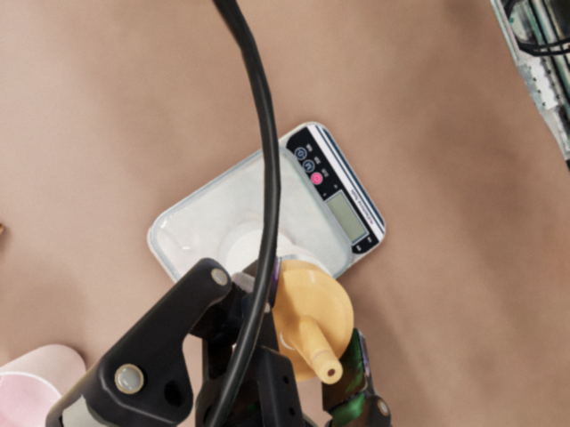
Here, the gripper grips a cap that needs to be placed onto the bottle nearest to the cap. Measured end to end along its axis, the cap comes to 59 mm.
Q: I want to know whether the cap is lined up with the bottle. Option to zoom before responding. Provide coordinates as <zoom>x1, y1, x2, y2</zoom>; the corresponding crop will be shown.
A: <zoom>150, 150, 380, 380</zoom>
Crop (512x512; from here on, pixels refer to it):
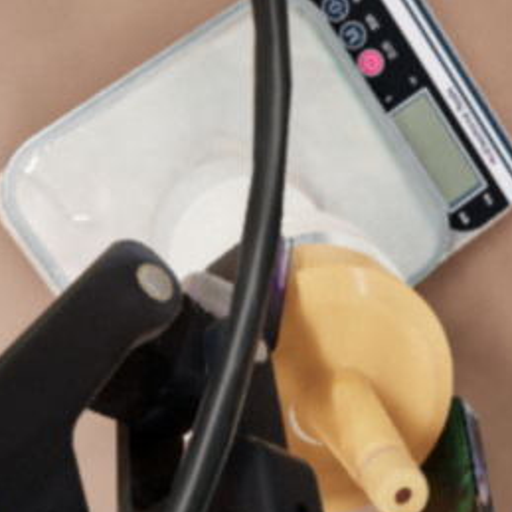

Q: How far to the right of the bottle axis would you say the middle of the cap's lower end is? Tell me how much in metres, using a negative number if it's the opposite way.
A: -0.0045

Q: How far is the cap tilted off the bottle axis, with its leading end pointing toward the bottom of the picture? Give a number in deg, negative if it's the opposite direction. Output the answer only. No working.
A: -4

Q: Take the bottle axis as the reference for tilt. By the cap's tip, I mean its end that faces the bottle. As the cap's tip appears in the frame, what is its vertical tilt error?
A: Tip tilted up

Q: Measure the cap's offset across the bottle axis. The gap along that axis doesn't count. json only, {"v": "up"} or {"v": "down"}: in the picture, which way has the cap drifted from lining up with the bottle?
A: {"v": "down"}

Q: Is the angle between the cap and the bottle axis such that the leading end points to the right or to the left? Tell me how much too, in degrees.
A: 1 degree left

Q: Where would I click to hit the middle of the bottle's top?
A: [308, 320]

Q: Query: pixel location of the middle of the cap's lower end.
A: [310, 361]

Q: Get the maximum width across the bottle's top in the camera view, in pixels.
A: 204

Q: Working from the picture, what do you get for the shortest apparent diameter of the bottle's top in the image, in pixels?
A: 191

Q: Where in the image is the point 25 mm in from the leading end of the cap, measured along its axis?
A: [342, 407]

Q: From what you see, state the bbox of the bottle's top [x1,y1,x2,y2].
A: [208, 219, 404, 419]

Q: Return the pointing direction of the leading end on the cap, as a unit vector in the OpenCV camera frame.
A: [-0.23, -0.11, 0.97]

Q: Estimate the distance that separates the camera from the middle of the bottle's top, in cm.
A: 21.7 cm

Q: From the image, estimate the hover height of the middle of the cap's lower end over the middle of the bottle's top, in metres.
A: 0.0224

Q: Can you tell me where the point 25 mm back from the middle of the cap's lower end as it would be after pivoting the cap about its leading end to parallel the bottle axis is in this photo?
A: [339, 397]

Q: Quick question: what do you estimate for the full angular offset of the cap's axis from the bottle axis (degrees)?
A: 5

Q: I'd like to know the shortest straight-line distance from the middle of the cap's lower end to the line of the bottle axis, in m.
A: 0.0059
